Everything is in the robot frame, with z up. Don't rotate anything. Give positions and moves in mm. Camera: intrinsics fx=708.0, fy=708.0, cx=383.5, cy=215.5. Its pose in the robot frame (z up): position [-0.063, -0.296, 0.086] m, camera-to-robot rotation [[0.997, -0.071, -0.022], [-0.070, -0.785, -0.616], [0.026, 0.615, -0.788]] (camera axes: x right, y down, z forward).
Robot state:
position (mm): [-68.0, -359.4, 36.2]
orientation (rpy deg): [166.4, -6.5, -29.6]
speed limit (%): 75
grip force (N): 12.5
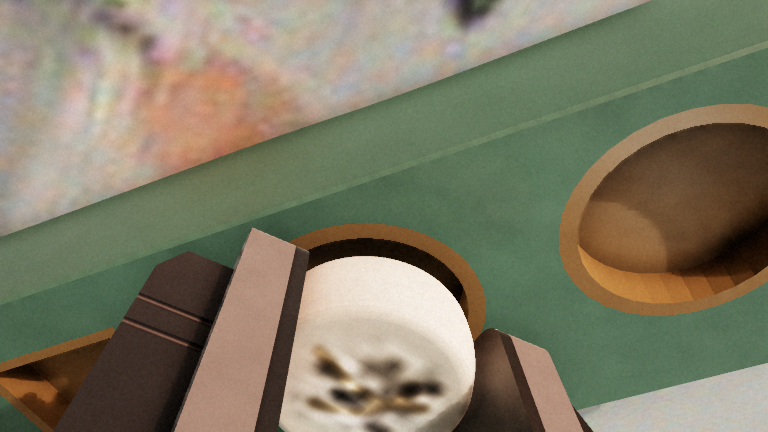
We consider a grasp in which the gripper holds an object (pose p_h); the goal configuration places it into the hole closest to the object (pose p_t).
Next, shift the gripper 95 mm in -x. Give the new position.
[-163.0, -359.4, 36.2]

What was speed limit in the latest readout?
75%
